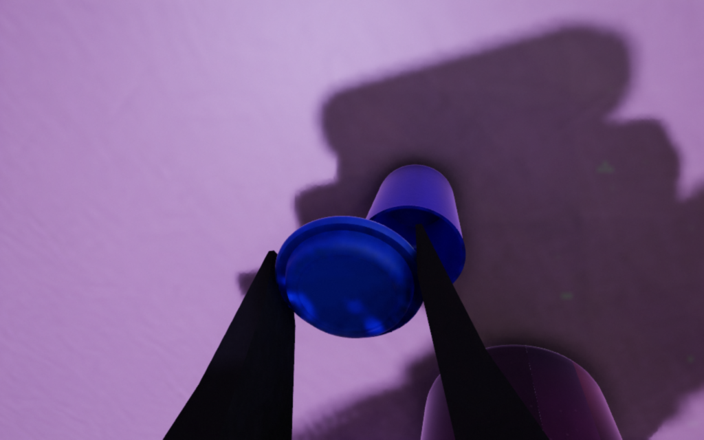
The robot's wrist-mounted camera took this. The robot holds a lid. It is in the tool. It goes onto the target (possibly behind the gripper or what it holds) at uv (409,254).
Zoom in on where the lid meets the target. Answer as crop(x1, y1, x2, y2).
crop(160, 60, 490, 390)
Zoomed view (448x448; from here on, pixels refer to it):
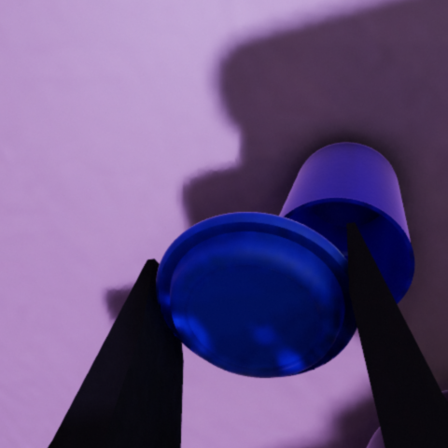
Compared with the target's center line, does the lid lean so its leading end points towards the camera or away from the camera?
towards
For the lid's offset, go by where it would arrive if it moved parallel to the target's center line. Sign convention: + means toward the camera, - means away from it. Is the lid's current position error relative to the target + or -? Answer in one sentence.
The error is +.
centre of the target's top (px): (338, 264)
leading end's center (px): (258, 294)
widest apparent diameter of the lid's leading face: 205 px
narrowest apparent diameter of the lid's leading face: 157 px
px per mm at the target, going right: 4.9
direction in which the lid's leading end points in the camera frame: [0.15, -0.55, 0.82]
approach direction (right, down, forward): [0.15, -0.49, 0.86]
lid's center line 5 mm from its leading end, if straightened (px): (254, 310)
